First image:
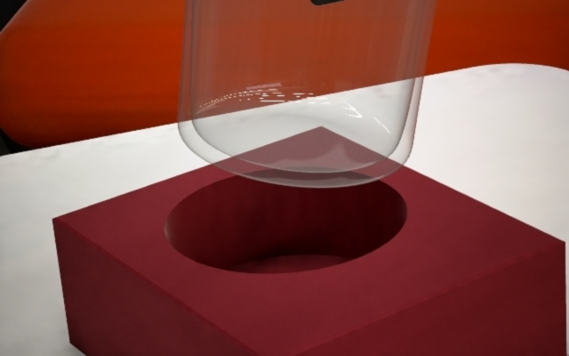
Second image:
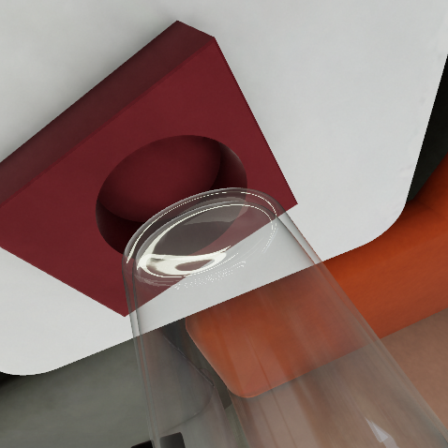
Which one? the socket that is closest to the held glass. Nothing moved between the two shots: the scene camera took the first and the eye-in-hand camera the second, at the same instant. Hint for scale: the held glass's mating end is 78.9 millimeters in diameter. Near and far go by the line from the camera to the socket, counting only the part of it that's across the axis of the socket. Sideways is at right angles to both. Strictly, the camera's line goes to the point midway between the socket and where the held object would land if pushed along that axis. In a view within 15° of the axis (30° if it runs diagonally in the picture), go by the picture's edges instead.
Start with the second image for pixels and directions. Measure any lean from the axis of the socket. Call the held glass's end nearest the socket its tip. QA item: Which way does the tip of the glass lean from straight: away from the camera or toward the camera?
The tip leans 9.9° toward the camera.
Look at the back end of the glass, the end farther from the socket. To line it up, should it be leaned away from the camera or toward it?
Toward it
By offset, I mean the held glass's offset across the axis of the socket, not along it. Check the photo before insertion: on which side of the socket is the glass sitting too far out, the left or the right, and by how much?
The right, 4.3 mm
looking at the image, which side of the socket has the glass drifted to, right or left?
right
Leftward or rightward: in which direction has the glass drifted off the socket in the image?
Rightward
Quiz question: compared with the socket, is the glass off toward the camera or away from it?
Away from it
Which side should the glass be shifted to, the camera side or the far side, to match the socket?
The camera side, 6.4 mm.
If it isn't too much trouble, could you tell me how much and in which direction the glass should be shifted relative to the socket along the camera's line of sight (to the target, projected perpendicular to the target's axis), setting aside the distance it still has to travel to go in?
6.4 mm toward the camera
